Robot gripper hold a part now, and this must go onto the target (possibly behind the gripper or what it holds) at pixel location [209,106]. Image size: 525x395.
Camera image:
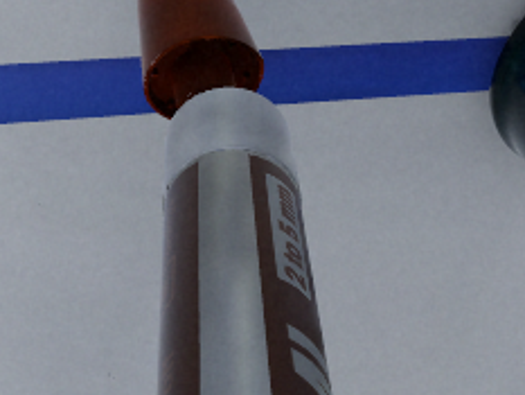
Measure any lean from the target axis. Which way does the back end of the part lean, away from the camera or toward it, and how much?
Toward the camera, 17 degrees.

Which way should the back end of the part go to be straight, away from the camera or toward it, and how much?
Away from the camera, 17 degrees.

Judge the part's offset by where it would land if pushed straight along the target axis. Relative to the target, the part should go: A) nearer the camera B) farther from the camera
B

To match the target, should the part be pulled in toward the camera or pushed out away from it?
Pushed out

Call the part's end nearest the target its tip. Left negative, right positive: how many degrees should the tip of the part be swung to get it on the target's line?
-6°
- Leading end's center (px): [228, 142]
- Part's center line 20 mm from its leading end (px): [233, 223]
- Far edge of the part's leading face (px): [239, 194]
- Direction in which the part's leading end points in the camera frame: [-0.07, -0.47, 0.88]
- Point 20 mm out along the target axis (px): [234, 207]
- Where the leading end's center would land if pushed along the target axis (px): [216, 96]
